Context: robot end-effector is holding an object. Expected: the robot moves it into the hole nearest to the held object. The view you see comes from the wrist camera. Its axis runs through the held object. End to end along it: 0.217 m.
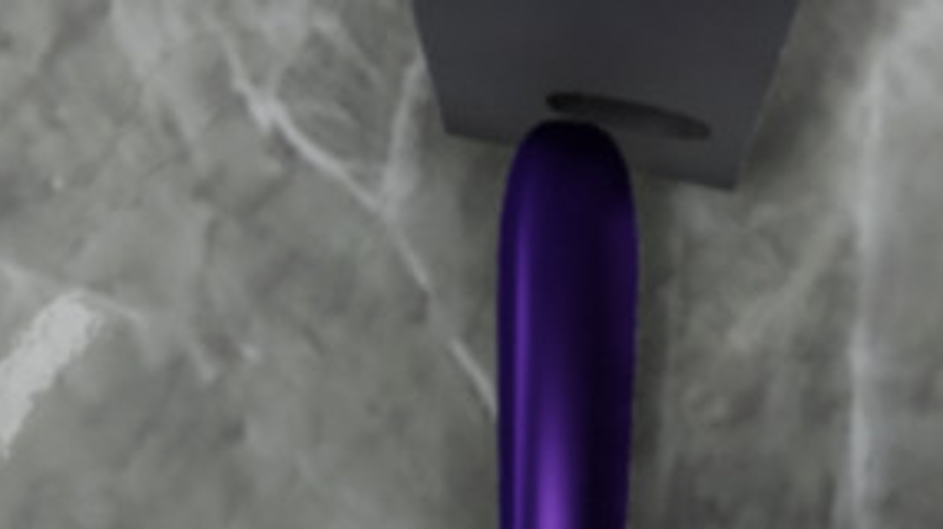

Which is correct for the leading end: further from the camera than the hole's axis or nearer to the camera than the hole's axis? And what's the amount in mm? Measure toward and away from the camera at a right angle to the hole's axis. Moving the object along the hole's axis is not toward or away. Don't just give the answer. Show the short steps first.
Leading end at (569, 123), hole at (628, 116)
Gap along the axis ≈ 7.3 mm
Pushed straight in, it lands at (580, 65)
Its miss has a component of 39.1 px nearer to the camera
Scale that way ≈ 3.37 px/mm
Offset = 39.1 / 3.37 = 11.6 mm
Answer: 11.6 mm nearer
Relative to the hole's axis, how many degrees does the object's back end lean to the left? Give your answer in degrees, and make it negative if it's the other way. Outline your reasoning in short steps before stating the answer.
Leading end at (569, 123)
30 mm back along its center line: (563, 365)
If it were straight, that would be at (525, 360)
The difference has a component of 38.2 px to the right
At about 8.19 px/mm, that's 38.2 / 8.19 = 4.7 mm
Its back end leans asin(4.7 / 30) = 9° that way, so its leading end points to the left
Answer: -9
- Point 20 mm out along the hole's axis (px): (601, 262)
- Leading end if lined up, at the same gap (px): (618, 170)
